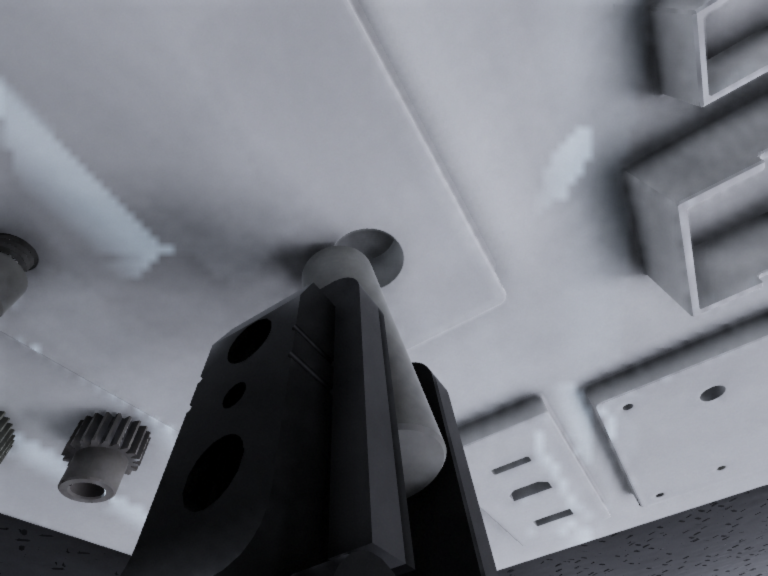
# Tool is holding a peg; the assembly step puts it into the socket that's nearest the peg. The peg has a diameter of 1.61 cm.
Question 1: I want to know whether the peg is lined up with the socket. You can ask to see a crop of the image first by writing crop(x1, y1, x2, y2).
crop(230, 160, 430, 360)
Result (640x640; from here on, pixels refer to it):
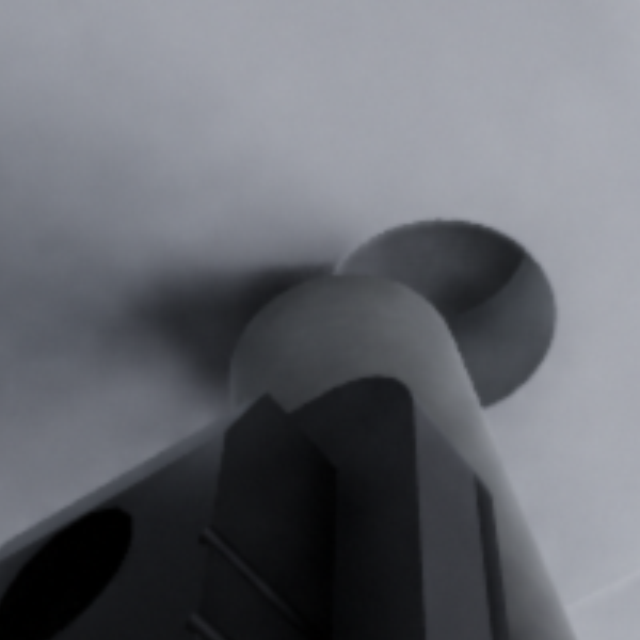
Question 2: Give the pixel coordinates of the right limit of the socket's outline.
(555, 317)
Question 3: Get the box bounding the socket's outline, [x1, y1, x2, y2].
[318, 221, 553, 418]
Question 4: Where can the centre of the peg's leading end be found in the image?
(344, 373)
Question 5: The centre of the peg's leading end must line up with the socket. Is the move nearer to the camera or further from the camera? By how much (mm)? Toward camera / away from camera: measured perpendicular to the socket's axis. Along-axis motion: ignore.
2 mm nearer
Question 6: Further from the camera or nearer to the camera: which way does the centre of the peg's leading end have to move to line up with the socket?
nearer
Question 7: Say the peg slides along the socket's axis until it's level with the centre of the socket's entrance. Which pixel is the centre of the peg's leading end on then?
(344, 356)
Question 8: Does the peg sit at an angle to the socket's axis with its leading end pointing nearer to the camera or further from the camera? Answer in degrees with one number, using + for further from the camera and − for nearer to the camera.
+5
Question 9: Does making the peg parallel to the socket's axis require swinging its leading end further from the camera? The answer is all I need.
no
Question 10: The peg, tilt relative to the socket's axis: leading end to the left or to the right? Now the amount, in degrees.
7° left
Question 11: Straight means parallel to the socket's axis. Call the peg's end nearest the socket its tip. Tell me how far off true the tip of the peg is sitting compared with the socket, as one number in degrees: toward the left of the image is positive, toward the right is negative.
7°
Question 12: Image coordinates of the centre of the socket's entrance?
(437, 325)
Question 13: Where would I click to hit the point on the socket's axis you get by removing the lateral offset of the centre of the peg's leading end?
(440, 341)
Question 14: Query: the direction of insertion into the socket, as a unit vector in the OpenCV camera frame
[-0.10, -0.60, 0.79]
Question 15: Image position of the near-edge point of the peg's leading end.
(333, 271)
